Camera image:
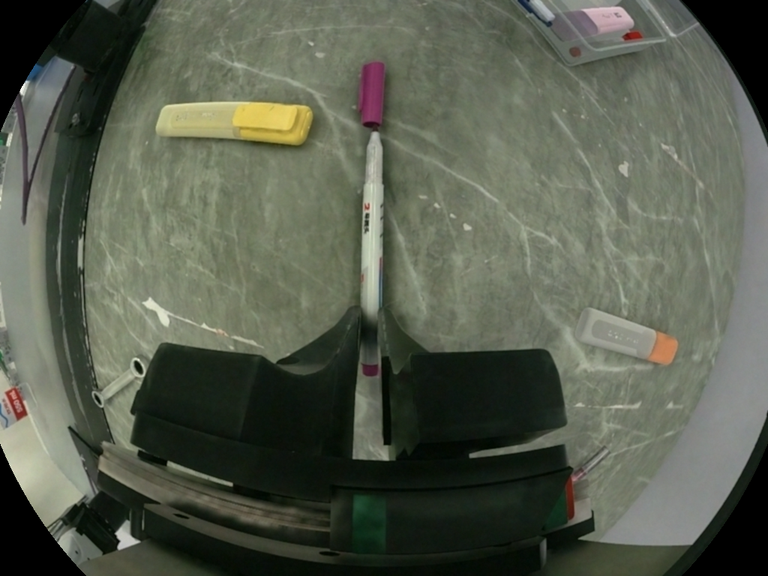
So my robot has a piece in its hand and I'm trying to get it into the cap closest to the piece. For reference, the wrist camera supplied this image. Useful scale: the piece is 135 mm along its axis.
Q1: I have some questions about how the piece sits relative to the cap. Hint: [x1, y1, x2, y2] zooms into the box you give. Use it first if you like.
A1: [350, 100, 450, 200]
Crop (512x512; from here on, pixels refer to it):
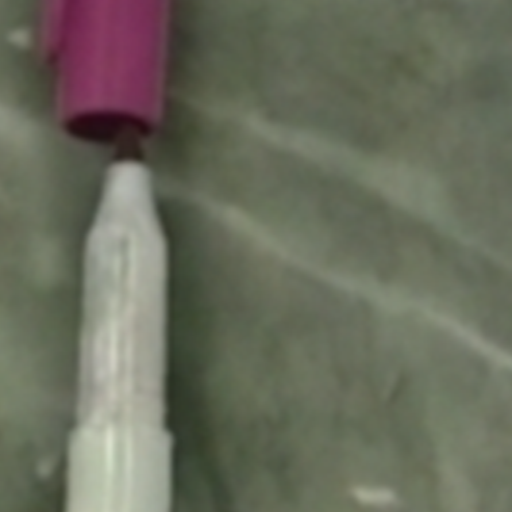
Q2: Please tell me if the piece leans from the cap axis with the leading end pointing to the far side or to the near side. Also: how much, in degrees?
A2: far side, 4°
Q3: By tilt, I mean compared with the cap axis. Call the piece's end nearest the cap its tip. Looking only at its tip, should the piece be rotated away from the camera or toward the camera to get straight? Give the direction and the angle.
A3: Toward the camera, 4°
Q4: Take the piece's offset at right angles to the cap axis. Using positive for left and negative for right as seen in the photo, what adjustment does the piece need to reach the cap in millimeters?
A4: +2.2 mm
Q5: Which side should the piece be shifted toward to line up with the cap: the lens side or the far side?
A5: the far side
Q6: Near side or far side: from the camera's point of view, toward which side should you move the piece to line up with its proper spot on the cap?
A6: Far side
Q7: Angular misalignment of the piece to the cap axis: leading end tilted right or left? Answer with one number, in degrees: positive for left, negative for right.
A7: +1
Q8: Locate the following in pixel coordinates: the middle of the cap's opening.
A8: (108, 127)
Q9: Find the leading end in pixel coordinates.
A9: (129, 124)
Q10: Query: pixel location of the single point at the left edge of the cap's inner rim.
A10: (64, 126)
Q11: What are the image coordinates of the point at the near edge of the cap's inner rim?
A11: (108, 112)
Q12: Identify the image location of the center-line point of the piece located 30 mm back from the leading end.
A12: (121, 387)
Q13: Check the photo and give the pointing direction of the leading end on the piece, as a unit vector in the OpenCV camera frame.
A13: [0.02, -0.99, -0.12]
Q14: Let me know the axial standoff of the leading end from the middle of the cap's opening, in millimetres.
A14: 1.4 mm
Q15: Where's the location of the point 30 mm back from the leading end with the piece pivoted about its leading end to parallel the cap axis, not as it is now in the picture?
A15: (116, 391)
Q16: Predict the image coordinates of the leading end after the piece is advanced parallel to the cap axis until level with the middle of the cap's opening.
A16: (130, 113)
